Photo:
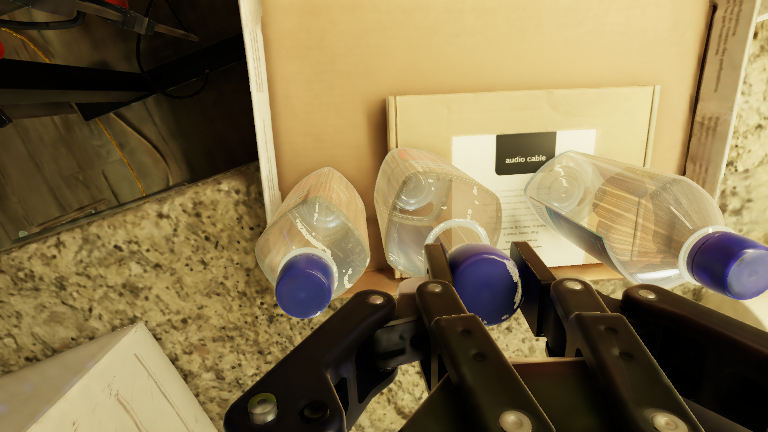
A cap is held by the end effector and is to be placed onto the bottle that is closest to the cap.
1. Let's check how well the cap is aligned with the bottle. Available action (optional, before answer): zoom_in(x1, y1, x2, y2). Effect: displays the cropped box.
zoom_in(430, 220, 550, 340)
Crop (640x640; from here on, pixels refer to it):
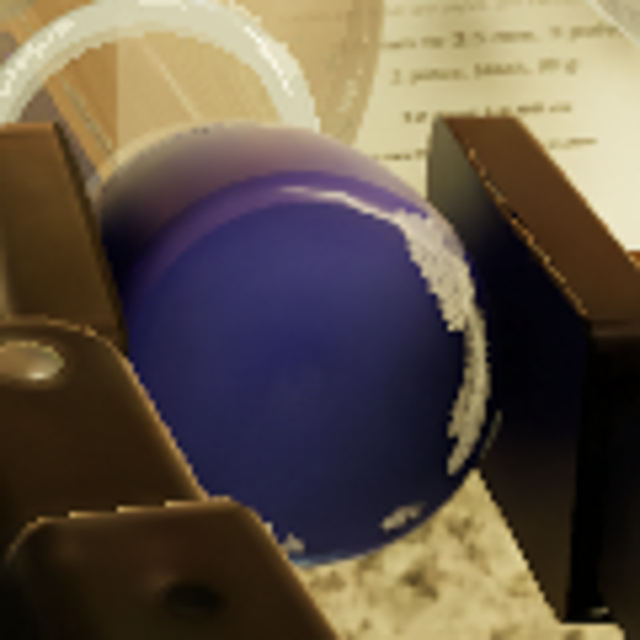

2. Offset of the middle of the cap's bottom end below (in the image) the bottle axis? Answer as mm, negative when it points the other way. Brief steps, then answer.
Leading end at x=237, y=302, bottle at x=198, y=248
Gap along the axis ≈ 10.9 mm
Pushed straight on, it lands at x=199, y=246
Its miss has a component of 2.0 px up in the image
Scale that way ≈ 11.05 px/mm
Offset = 2.0 / 11.05 = 0.2 mm
So: -0.2

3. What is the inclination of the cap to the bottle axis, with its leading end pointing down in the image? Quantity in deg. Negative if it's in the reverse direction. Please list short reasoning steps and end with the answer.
Leading end at x=237, y=302
20 mm back along its center line: x=299, y=371
If it were straight, that would be at x=321, y=425
The difference has a component of 51.8 px up in the image
At about 13.01 px/mm, that's 51.8 / 13.01 = 4.0 mm
Its tail end leans asin(4.0 / 20) = 12° that way, so its leading end points down in the image
So: 12

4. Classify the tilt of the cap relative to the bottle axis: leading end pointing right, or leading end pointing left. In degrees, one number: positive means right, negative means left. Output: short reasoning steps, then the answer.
Leading end at x=237, y=302
20 mm back along its center line: x=299, y=371
If it were straight, that would be at x=321, y=425
The difference has a component of 24.6 px left
At about 14.05 px/mm, that's 24.6 / 14.05 = 1.8 mm
Its tail end leans asin(1.8 / 20) = 5° that way, so its leading end points right
So: 5
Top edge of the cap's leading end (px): x=241, y=116
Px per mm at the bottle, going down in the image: 11.0
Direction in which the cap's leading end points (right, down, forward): [0.01, -0.09, 1.00]
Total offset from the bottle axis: 0.2 mm
